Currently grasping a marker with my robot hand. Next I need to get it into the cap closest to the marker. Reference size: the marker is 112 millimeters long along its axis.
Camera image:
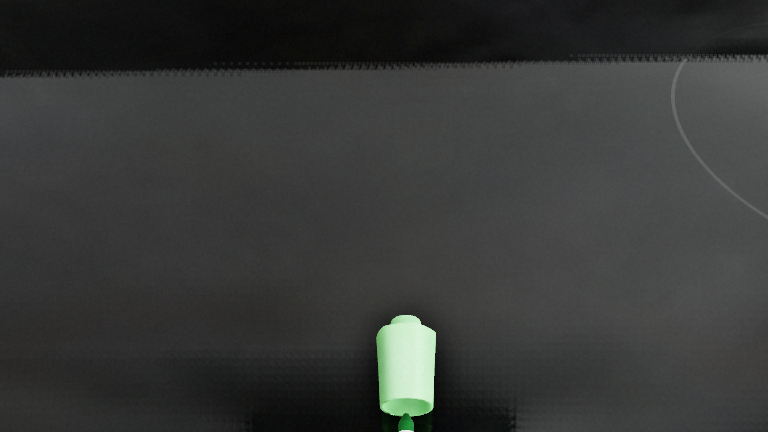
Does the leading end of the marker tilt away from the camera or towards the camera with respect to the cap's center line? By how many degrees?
Away, 8°

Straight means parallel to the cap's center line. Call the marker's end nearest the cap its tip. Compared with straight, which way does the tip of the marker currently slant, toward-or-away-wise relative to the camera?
Away from the camera

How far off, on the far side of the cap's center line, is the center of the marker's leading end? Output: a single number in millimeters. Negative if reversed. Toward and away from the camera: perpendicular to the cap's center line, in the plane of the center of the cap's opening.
-0.4

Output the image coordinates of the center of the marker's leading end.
x=406, y=414

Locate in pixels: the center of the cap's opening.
x=406, y=407

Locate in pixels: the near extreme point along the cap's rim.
x=406, y=398

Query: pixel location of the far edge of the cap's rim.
x=406, y=415

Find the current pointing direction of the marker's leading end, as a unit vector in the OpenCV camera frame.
[0.02, -0.70, 0.72]

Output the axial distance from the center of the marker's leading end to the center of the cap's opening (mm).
2.1 mm

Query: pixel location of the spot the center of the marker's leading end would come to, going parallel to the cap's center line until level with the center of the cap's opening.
x=405, y=406
